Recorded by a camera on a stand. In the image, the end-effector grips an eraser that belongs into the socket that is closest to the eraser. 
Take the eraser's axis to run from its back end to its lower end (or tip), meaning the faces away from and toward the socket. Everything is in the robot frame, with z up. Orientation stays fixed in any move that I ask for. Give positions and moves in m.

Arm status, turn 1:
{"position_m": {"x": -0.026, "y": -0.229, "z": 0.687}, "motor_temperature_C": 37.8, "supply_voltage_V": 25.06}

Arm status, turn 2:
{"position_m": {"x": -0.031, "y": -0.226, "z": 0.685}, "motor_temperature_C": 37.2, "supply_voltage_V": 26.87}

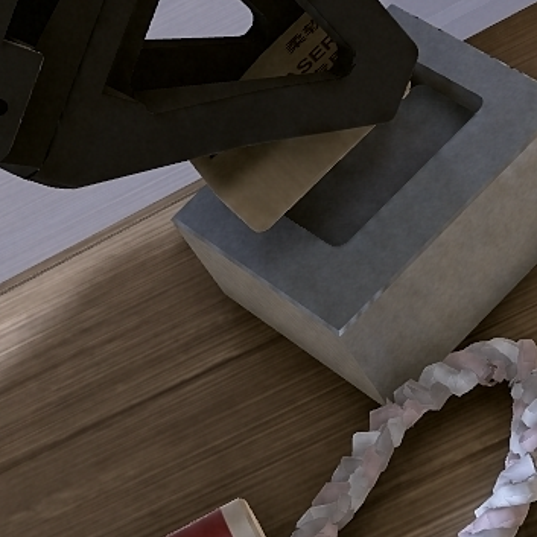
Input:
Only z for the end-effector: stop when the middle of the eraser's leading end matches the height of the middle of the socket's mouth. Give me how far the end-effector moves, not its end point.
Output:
{"x": 0.000, "y": 0.000, "z": -0.012}
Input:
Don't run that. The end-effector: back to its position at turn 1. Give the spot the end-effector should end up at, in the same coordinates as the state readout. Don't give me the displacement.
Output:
{"x": -0.026, "y": -0.229, "z": 0.687}
